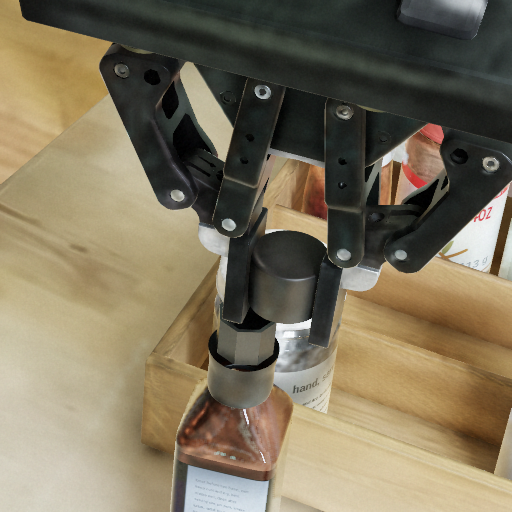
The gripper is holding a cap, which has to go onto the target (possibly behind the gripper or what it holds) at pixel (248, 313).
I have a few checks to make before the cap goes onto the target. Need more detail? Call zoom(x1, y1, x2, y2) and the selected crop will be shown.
zoom(190, 190, 390, 390)
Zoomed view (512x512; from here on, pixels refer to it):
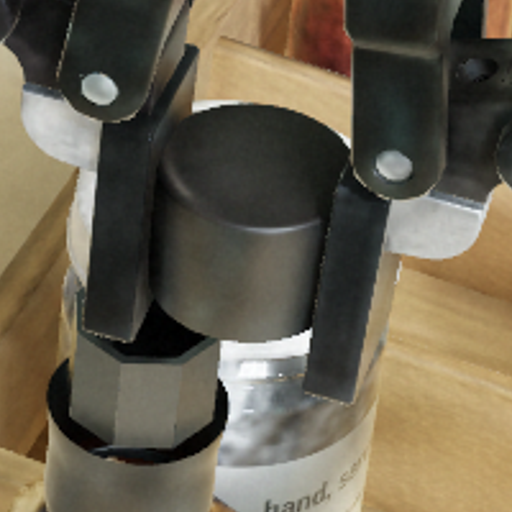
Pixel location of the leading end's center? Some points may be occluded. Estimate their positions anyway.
(242, 278)
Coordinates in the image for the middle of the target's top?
(149, 315)
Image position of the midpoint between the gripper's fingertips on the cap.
(237, 325)
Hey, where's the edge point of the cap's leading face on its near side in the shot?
(236, 342)
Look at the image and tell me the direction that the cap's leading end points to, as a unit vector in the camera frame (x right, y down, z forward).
[-0.08, 0.77, 0.63]
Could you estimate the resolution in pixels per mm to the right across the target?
7.2
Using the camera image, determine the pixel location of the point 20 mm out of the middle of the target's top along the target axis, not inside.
(161, 204)
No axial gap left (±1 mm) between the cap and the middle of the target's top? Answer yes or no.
No
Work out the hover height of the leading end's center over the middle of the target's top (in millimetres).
14.2 mm
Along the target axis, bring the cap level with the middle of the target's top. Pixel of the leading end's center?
(232, 356)
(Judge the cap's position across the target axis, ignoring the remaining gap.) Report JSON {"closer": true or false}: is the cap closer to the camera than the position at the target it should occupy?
{"closer": true}
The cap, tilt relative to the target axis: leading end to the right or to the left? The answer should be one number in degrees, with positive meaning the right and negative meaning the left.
0
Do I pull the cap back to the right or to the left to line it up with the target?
left
